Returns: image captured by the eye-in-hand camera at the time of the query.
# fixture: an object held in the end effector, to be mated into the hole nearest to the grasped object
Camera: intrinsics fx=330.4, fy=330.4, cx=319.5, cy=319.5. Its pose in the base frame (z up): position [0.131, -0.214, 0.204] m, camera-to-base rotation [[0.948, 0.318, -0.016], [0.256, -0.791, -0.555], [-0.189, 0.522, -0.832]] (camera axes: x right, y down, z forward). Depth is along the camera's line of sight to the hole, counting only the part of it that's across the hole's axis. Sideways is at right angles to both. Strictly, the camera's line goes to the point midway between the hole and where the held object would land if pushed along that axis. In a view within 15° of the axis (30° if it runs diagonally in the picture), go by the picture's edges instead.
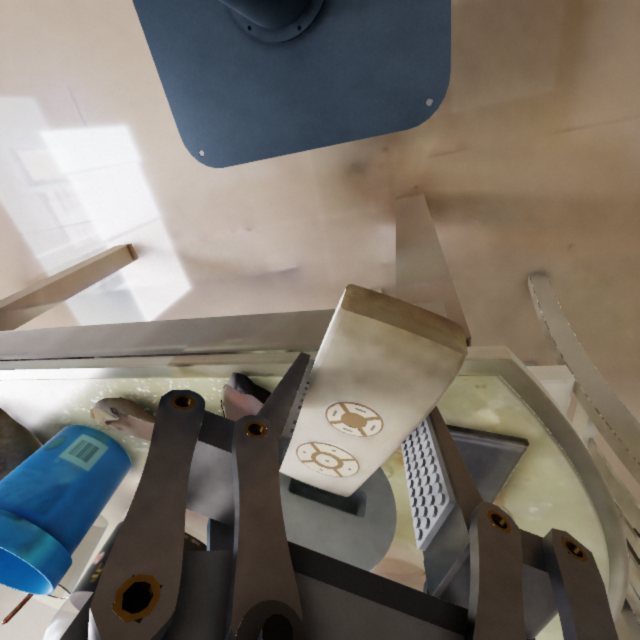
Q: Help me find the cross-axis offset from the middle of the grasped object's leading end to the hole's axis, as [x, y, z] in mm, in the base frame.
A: [12.8, 0.0, 1.4]

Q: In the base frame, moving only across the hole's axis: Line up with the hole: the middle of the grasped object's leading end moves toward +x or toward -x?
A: +x

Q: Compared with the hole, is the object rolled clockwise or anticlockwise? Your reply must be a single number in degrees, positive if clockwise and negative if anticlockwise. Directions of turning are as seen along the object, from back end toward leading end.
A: 1

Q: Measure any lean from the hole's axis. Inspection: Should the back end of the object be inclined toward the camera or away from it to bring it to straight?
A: The back end should be inclined 6° away from the camera.

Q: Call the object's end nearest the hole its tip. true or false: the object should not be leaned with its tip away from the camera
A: true

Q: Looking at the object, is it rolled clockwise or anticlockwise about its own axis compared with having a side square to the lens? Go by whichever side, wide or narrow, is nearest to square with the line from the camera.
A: Anticlockwise

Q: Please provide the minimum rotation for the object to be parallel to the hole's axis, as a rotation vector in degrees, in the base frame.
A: [-7, 0, 2]

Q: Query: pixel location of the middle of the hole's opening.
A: (328, 492)

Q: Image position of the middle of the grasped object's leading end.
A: (313, 474)

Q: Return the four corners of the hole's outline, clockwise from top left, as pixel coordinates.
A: (294, 467), (367, 492), (364, 518), (287, 491)

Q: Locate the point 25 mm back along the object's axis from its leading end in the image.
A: (324, 456)

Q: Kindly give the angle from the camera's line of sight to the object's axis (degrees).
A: 26

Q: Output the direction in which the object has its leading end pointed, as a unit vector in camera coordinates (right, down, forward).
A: [-0.26, 0.71, 0.65]

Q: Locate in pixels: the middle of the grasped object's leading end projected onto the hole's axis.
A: (332, 483)

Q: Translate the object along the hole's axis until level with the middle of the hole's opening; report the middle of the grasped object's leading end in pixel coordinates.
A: (309, 483)
